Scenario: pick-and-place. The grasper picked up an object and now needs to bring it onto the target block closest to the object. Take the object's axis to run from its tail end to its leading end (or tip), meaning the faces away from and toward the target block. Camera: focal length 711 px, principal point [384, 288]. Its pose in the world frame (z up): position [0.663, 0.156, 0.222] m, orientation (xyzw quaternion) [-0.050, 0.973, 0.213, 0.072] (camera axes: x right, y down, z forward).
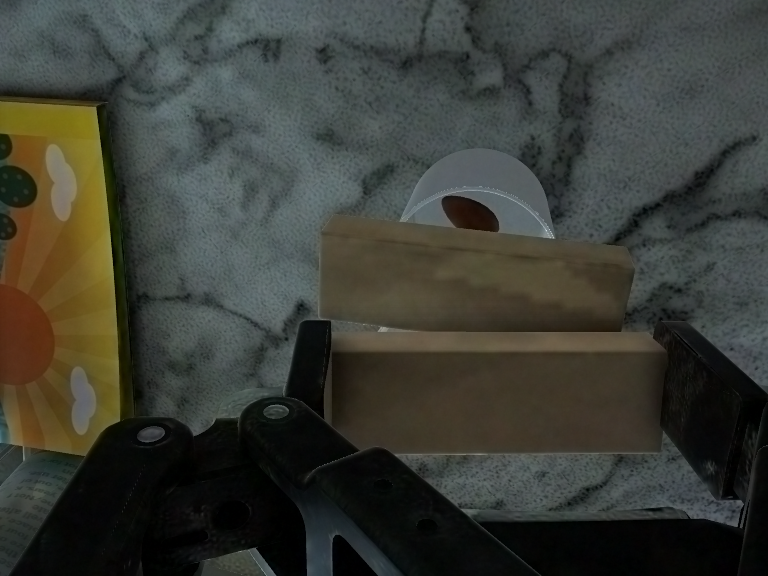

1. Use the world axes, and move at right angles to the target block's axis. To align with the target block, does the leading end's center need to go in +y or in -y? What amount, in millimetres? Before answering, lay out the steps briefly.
Move right ≈ -6.0 mm, along [-1.00, -0.04, 0.00]
Move away from the camera ≈ -15.4 mm, along [-0.04, 1.00, 0.00]
y: -6.0 × -0.04 + -15.4 × 1.0 = -15.2 mm
=> 15.2 mm -y

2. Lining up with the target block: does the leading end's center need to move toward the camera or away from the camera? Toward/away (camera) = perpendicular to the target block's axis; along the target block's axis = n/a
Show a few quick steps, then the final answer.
Leading end at [485, 380], target block at [468, 295]
Gap along the axis ≈ 13.2 mm
Pushed straight on, it lands at [487, 352]
Its miss has a component of 55.1 px away from the camera
Scale that way ≈ 3.59 px/mm
Offset = 55.1 / 3.59 = 15.3 mm
=> Toward

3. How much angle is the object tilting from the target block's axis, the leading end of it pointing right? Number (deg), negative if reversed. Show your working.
Leading end at [485, 380]
10 mm back along its center line: [493, 397]
If it were straight, that would be at [484, 403]
The difference has a component of 8.8 px right
At about 4.55 px/mm, that's 8.8 / 4.55 = 1.9 mm
Its tail end leans asin(1.9 / 10) = 11° that way, so its leading end points left
=> -11

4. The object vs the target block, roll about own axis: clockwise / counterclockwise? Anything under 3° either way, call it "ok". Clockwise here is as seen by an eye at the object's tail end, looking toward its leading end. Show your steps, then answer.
Across its leading end, its midline runs from [325, 380] to [642, 379]
Matched to the target block, that would run from [325, 370] to [641, 389]
So it's rolled about 4° counterclockwise
=> Counterclockwise

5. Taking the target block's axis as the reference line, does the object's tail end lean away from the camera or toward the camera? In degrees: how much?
10° toward

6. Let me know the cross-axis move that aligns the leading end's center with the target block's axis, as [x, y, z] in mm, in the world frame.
[6.6, -15.1, 0.0]

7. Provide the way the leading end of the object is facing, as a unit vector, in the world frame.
[0.19, 0.18, -0.97]

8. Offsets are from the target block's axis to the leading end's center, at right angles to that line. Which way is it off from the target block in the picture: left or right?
Right

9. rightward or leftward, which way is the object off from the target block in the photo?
rightward

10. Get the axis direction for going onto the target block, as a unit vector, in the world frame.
[0.00, 0.00, -1.00]

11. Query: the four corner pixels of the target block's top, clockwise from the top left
[318, 229], [638, 268], [616, 360], [315, 319]

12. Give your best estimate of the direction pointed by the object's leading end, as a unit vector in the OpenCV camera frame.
[-0.04, -0.25, 0.97]
